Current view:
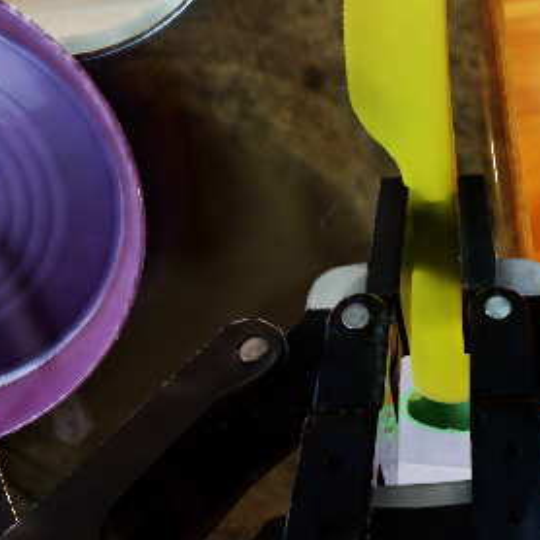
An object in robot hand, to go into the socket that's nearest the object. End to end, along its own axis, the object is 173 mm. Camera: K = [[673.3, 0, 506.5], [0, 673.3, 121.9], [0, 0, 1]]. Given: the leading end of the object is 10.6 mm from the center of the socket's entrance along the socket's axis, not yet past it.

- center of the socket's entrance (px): (451, 408)
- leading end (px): (451, 398)
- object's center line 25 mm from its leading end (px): (446, 346)
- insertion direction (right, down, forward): [-0.13, 0.81, 0.57]
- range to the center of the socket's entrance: 23.9 cm
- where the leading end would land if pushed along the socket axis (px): (448, 417)
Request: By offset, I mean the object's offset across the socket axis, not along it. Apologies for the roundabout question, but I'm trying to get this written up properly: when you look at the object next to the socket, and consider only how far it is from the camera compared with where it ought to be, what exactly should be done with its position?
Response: Move it farther from the camera
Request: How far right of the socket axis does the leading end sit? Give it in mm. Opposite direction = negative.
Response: -0.6
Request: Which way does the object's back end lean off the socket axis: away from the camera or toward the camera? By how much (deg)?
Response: away, 0.9°
